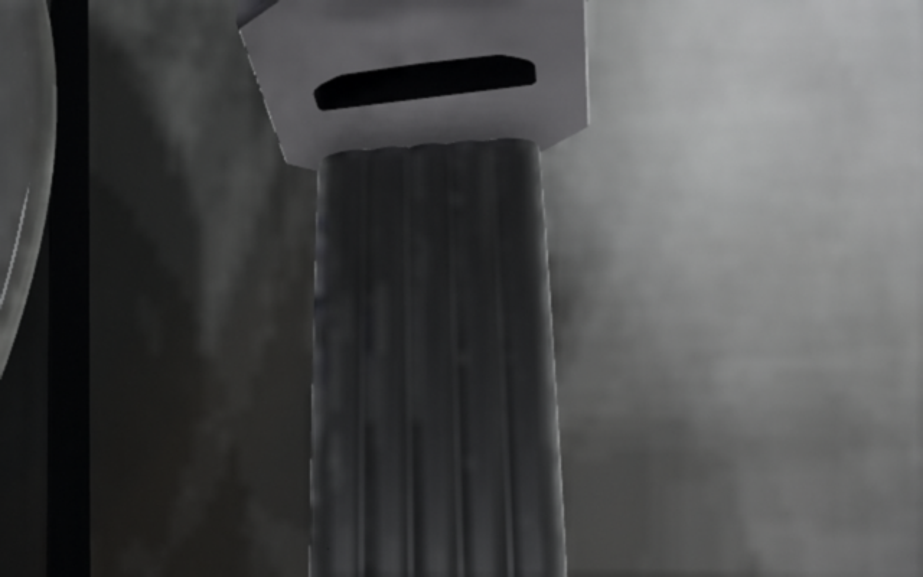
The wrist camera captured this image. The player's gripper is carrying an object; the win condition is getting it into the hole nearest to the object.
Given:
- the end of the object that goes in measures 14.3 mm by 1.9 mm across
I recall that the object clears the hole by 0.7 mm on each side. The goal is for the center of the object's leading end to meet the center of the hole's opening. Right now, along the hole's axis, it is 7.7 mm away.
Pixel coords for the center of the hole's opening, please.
[423, 80]
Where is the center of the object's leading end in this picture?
[428, 145]
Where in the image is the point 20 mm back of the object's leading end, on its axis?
[434, 433]
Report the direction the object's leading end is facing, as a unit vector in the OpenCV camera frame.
[-0.03, -0.86, 0.50]
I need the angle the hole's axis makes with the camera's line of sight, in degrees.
42.8°
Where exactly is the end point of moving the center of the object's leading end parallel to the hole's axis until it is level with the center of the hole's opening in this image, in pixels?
[424, 64]
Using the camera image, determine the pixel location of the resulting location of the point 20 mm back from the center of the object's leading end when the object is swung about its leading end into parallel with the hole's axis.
[442, 414]
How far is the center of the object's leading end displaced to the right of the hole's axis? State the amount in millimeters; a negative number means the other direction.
0.1
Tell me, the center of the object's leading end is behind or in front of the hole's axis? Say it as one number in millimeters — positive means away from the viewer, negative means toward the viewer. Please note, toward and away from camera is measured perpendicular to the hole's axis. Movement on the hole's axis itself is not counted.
-1.5
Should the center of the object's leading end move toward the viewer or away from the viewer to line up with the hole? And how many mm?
away, 1.5 mm
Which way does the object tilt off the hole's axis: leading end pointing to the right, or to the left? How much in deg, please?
right, 1.4°
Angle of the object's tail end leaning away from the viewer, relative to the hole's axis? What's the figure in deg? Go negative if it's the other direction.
6.4
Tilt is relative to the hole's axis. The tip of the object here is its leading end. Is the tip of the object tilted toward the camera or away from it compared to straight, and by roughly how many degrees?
Toward the camera, 6.4°
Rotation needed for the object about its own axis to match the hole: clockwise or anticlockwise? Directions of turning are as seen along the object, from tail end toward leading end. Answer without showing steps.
anticlockwise
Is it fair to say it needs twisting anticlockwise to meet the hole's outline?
Yes
